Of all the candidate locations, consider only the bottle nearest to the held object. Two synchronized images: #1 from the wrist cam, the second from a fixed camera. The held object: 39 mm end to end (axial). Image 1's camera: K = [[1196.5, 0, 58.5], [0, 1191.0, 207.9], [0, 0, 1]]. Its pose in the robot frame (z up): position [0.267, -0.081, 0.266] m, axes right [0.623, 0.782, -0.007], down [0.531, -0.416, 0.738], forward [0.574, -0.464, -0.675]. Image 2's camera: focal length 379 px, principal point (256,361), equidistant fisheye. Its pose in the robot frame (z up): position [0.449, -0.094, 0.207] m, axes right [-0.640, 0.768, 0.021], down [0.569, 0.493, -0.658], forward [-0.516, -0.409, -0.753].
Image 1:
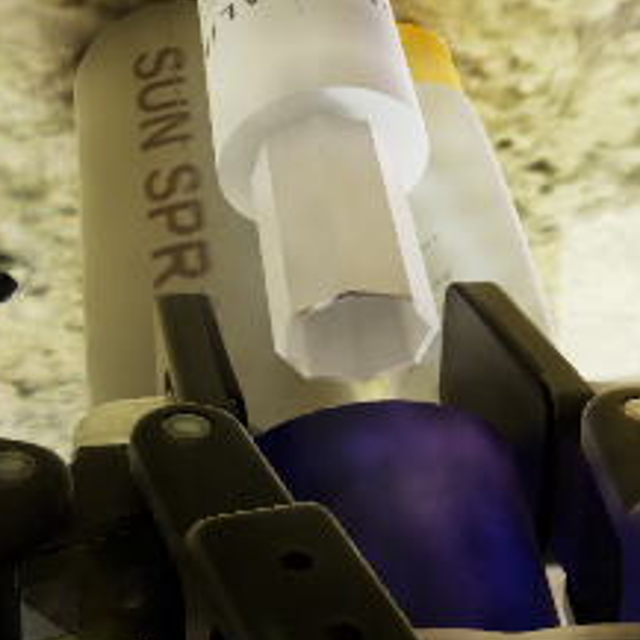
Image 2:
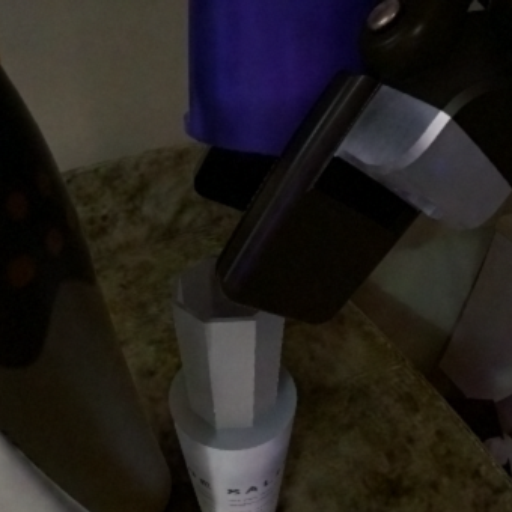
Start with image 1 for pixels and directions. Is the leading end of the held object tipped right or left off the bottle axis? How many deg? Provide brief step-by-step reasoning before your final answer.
Leading end at (363,477)
10 mm back along its center line: (379,552)
If it were straight, that would be at (377,552)
The difference has a component of 1.3 px right
At about 8.7 px/mm, that's 1.3 / 8.7 = 0.1 mm
Its rear end leans asin(0.1 / 10) = 1° that way, so its leading end points left
Answer: left, 1°

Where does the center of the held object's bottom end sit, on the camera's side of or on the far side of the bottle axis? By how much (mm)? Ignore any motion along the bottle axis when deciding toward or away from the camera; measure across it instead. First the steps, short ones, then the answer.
Image 1: leading end at (363,477), bottle at (356,339)
Image 2: leading end at (285,128), bottle at (227,284)
Let g be the gap along the axis, d the offset away from image 1's camera, and s the offset to the right in image 1
s ≈ -2.5 mm
In image 1 it looks 16.8 mm out along the axis: 0.82 g + 0.57 d = 16.8
In image 2 it looks 10.7 mm across the axis (right is positive): -0.92 d + 0.4 s = 10.7
Solving: g = 29.3 mm, d = -12.7 mm
Answer: camera's side, 12.7 mm

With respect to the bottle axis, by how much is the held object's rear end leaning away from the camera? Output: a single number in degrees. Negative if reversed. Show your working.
If it were straight, the held object would be seen about 61° from end-on
It's seen about 61° from end-on
Its rear end leans 61 - 61 = 0°
Answer: 0
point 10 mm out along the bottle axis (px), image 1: (367,396)
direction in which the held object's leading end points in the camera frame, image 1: [-0.01, -0.73, 0.68]
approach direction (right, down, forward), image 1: [0.01, -0.74, 0.67]
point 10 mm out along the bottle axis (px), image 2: (226,241)
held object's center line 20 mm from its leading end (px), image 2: (292,19)
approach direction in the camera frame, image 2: [-0.02, 0.66, 0.75]
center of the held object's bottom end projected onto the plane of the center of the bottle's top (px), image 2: (276,262)
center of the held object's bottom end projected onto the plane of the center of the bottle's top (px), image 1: (329,290)
